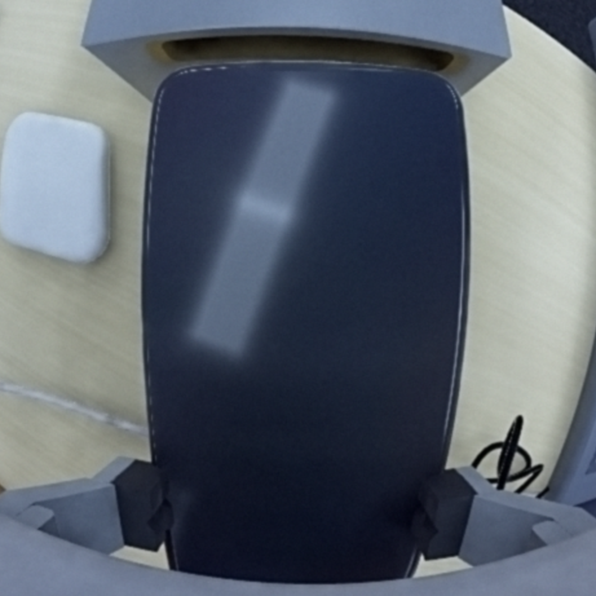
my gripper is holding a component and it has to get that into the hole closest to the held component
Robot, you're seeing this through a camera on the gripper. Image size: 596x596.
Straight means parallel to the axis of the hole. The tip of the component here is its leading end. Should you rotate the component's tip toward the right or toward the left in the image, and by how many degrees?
Toward the right, 2°
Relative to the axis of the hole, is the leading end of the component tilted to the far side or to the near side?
Far side
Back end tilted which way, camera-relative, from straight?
Toward the camera.
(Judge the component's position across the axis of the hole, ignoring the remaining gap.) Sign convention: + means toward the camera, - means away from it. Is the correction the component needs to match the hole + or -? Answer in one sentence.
The correction is -.
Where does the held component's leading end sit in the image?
[308, 67]
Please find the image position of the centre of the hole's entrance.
[308, 47]
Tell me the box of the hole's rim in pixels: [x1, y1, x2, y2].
[157, 42, 458, 72]
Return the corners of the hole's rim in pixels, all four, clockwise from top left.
[157, 42], [458, 54], [441, 72], [172, 61]
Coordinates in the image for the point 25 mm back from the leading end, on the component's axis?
[308, 167]
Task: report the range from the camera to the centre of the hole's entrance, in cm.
9.6 cm
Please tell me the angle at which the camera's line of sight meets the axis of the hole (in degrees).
61
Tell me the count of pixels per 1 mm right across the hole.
4.0
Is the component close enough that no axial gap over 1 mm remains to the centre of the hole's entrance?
No
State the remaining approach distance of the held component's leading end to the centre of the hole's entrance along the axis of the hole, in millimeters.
7.5 mm
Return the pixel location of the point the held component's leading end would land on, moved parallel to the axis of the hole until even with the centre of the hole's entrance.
[309, 40]
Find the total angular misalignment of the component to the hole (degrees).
5
